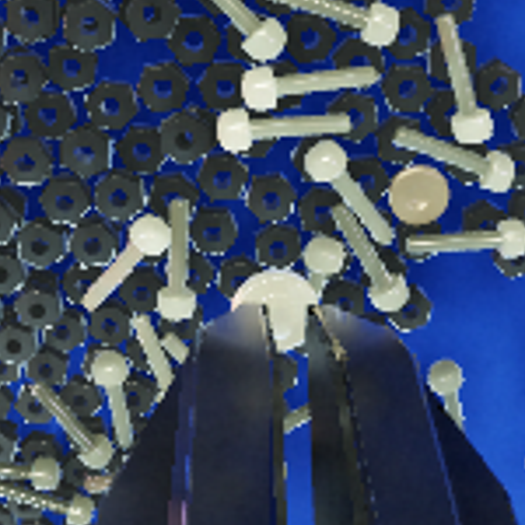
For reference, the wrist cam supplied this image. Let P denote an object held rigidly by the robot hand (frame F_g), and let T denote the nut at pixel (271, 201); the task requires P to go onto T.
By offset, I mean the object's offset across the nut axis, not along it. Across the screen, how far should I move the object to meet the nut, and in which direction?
2.2 mm to the right
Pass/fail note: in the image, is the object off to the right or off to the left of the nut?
Off to the left
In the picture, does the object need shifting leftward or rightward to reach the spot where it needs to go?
It needs shifting rightward.
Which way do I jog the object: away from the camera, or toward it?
toward
